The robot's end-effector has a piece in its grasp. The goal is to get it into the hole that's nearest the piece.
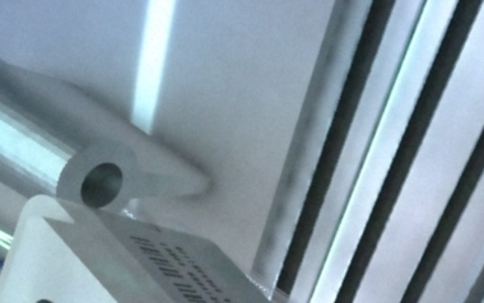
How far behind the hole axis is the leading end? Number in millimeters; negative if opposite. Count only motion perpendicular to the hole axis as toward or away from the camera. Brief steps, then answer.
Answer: Leading end at [163, 232], hole at [102, 186]
Gap along the axis ≈ 20.4 mm
Pushed straight in, it lands at [94, 188]
Its miss has a component of 5.2 px toward the viewer
Scale that way ≈ 2.36 px/mm
Offset = 5.2 / 2.36 = 2.2 mm
Answer: -2.2
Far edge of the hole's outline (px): [117, 195]
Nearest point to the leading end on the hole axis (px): [170, 228]
